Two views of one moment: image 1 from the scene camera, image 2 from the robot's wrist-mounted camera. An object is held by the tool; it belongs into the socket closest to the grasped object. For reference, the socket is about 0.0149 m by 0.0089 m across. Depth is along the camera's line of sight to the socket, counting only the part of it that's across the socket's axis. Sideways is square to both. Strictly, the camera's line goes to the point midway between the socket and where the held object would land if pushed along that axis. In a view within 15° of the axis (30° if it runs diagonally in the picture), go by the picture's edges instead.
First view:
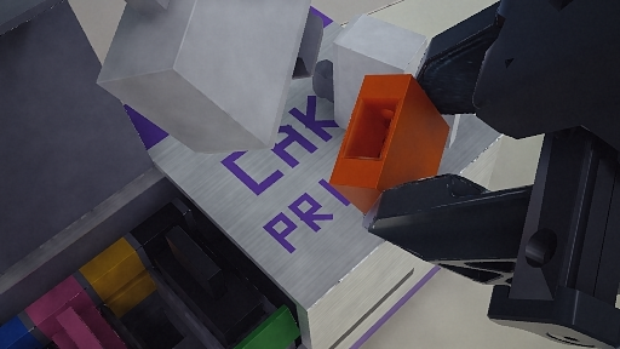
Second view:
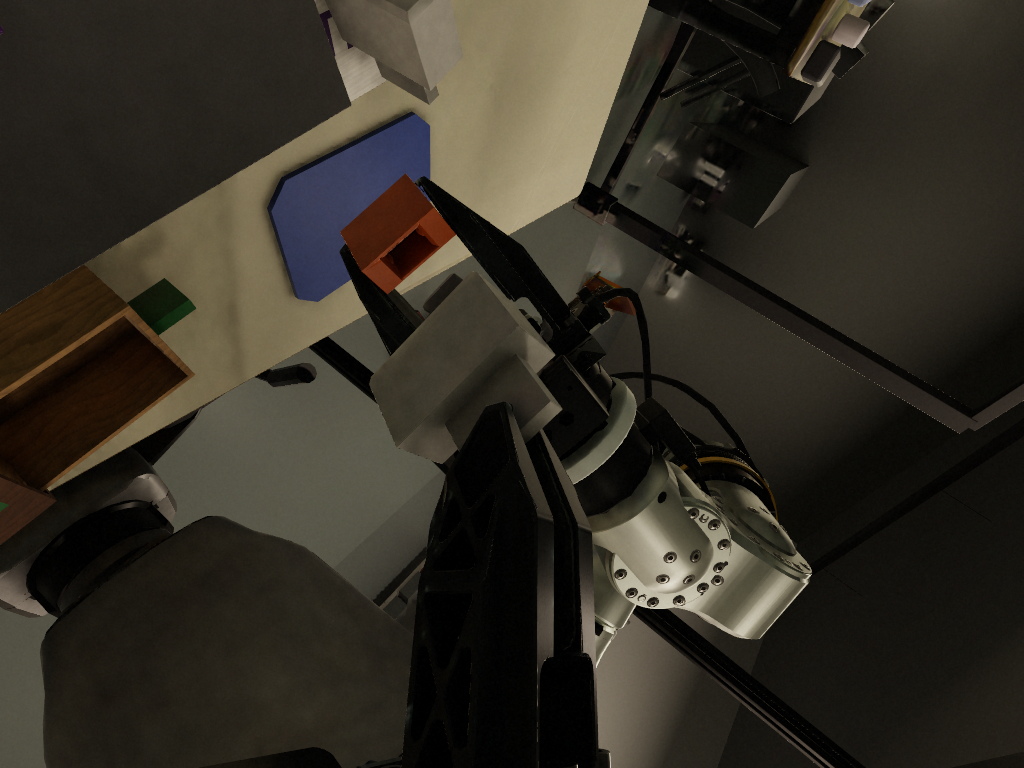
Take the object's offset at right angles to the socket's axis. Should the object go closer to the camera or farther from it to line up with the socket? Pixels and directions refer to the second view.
Farther
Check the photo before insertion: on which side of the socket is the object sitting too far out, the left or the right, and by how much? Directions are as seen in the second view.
The right, 2 mm
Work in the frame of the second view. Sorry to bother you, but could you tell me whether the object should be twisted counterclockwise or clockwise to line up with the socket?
Clockwise
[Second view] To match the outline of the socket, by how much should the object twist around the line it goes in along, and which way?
Clockwise, 7°.
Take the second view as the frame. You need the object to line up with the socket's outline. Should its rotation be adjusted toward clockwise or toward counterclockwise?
It should be adjusted toward clockwise.
